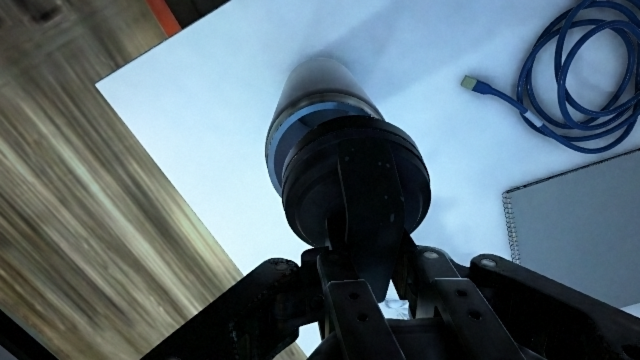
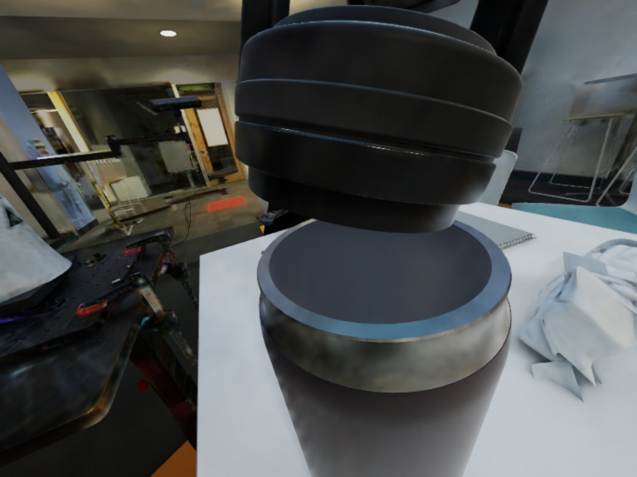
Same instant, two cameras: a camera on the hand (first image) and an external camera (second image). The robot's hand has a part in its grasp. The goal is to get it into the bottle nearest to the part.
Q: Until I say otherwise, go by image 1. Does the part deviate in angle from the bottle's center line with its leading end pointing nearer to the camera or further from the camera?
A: nearer

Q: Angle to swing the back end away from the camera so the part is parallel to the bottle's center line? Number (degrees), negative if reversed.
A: -15.9

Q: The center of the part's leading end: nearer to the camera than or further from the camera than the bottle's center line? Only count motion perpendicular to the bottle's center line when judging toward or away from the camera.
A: nearer

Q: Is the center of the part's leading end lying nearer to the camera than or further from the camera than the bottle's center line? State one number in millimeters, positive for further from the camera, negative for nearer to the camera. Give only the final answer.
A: -2.3

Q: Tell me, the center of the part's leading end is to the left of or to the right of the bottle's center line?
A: right

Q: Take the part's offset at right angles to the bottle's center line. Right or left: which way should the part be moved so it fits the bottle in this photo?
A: left
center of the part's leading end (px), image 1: (350, 168)
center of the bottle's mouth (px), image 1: (330, 164)
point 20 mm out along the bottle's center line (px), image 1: (332, 178)
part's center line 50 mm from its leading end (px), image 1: (362, 235)
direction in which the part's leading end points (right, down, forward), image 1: [-0.05, -0.65, 0.76]
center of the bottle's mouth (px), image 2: (367, 245)
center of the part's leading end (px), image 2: (348, 192)
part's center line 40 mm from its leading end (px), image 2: (377, 54)
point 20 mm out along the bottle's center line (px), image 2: (365, 189)
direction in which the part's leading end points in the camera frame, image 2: [-0.15, 0.89, 0.43]
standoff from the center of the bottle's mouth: 17.0 mm
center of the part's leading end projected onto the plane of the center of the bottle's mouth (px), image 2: (351, 234)
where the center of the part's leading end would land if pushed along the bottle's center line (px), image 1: (347, 157)

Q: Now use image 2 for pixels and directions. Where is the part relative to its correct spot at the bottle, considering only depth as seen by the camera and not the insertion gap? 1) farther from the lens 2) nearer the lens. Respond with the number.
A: 1

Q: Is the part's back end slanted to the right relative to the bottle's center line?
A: yes
